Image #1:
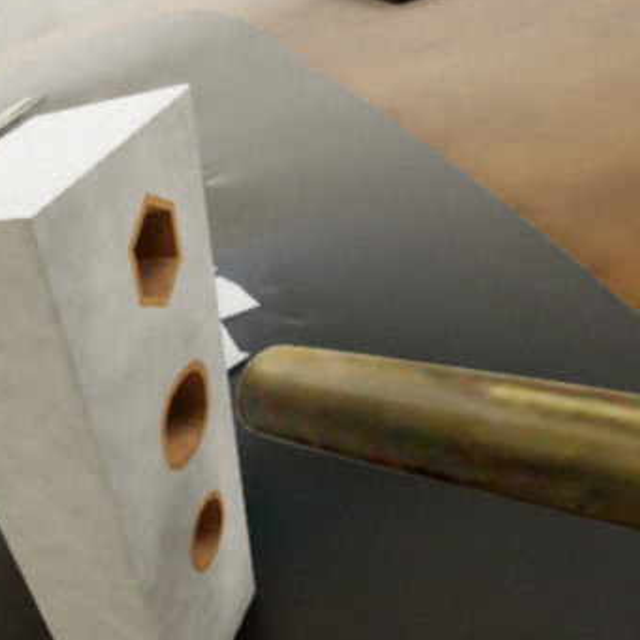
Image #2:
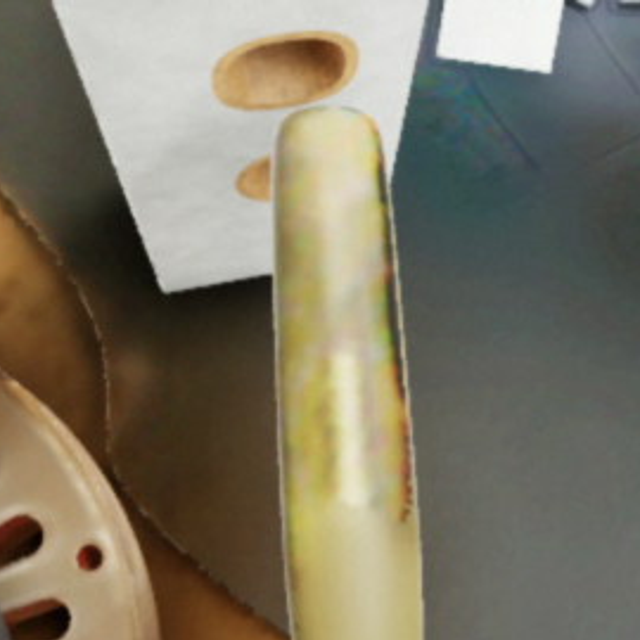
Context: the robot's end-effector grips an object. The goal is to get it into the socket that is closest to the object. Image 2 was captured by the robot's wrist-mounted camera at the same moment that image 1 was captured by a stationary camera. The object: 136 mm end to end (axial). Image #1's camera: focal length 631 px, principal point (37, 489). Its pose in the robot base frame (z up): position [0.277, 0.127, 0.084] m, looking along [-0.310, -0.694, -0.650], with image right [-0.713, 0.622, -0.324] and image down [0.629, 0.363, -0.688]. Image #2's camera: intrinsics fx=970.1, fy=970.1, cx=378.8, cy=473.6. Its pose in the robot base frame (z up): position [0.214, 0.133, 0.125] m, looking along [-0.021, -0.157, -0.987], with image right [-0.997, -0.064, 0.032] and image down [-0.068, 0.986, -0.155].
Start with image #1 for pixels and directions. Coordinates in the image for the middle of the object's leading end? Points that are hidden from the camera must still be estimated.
(250, 385)

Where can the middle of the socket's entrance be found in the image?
(187, 415)

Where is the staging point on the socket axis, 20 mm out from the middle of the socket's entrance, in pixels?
(332, 431)

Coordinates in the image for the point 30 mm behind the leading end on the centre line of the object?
(511, 437)

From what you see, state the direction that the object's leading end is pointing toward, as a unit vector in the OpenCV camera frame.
[-0.71, -0.29, 0.64]

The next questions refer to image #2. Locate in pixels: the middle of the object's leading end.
(326, 121)

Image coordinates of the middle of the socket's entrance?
(285, 73)

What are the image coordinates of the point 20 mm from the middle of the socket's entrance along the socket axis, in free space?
(324, 238)

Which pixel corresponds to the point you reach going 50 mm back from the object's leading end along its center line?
(353, 590)

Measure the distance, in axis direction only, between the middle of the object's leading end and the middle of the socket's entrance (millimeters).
8.9 mm

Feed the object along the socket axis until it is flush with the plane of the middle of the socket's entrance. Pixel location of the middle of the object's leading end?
(308, 46)

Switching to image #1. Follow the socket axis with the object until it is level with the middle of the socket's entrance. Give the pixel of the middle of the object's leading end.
(189, 381)

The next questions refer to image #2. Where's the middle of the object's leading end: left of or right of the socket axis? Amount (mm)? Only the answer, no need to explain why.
Right, 3.1 mm

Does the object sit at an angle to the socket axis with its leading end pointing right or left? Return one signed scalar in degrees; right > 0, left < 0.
9

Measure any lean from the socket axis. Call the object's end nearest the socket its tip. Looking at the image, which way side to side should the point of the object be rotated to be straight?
Left

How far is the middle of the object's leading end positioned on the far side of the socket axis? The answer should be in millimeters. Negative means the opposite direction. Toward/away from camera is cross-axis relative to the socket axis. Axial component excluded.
-4.0

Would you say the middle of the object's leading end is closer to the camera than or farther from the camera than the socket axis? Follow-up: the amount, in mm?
Closer, 4.0 mm
